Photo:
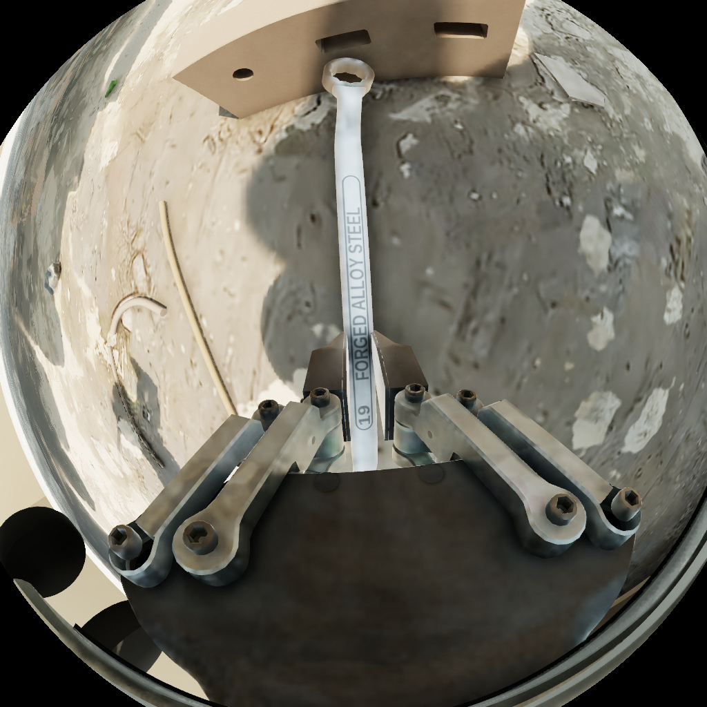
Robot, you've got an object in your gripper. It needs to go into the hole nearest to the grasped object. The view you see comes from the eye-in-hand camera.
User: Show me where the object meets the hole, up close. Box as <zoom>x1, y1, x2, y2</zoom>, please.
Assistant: <zoom>260, 10, 460, 210</zoom>
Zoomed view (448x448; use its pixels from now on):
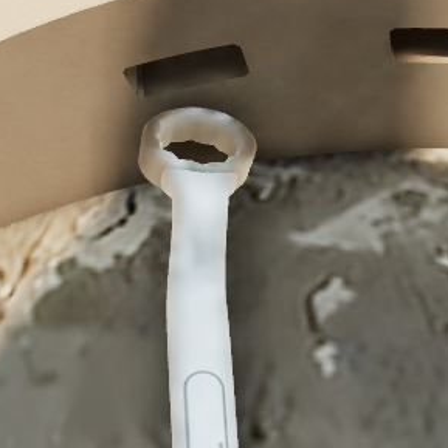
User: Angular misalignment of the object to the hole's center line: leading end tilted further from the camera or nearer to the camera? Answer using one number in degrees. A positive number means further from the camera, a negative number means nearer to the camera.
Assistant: +4
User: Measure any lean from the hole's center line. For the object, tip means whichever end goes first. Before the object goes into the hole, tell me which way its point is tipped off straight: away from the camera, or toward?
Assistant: Away
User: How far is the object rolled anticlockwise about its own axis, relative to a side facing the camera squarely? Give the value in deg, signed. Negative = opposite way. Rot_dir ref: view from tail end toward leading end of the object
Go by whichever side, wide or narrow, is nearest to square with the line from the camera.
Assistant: -12
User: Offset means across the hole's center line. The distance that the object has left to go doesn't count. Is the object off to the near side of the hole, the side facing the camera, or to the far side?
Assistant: far
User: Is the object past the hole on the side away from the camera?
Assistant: Yes
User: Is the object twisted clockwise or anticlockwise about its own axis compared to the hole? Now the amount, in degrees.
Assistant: clockwise, 25°
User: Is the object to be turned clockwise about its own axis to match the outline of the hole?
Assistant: no
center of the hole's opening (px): (186, 70)
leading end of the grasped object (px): (194, 120)
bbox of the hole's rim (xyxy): [120, 42, 250, 99]
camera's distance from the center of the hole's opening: 17.2 cm
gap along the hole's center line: 5.1 mm
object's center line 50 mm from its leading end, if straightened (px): (206, 273)
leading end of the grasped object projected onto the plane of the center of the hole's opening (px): (193, 107)
